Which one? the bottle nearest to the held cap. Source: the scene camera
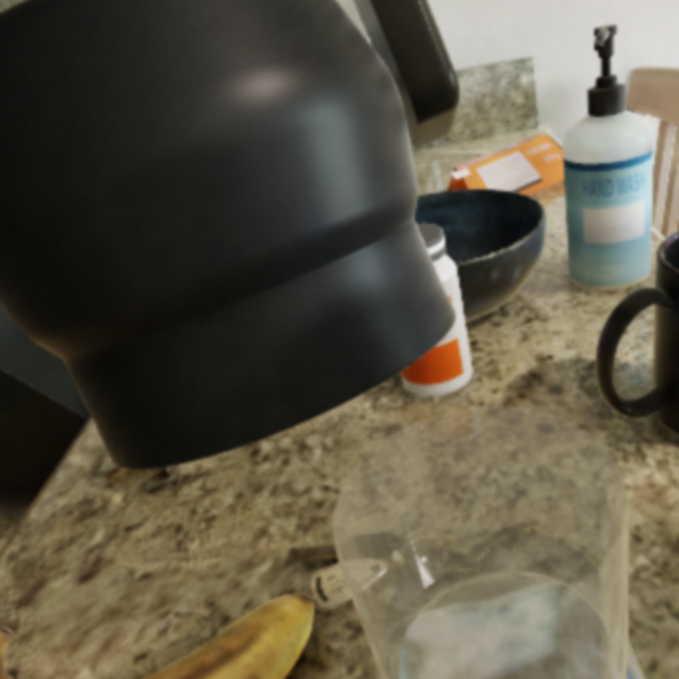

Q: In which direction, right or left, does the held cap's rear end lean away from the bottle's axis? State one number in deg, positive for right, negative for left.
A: -8
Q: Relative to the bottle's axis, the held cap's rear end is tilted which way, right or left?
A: Left
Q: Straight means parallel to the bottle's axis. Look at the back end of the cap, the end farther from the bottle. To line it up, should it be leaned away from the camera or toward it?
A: Toward it
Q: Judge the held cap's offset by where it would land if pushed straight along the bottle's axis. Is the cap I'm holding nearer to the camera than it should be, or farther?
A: It's farther than it should be.
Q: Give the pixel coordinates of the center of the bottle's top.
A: (475, 489)
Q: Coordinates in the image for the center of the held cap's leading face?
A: (290, 375)
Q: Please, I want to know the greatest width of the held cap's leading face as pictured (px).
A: 372
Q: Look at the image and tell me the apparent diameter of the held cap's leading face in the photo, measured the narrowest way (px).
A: 79
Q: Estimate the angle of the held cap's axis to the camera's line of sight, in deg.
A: 78
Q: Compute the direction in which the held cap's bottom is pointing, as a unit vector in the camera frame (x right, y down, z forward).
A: [0.33, 0.88, 0.33]
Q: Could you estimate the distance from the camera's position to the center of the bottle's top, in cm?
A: 9.7 cm
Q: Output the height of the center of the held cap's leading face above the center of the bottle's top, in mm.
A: 22
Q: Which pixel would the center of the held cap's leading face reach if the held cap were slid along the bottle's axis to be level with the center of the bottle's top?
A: (332, 497)
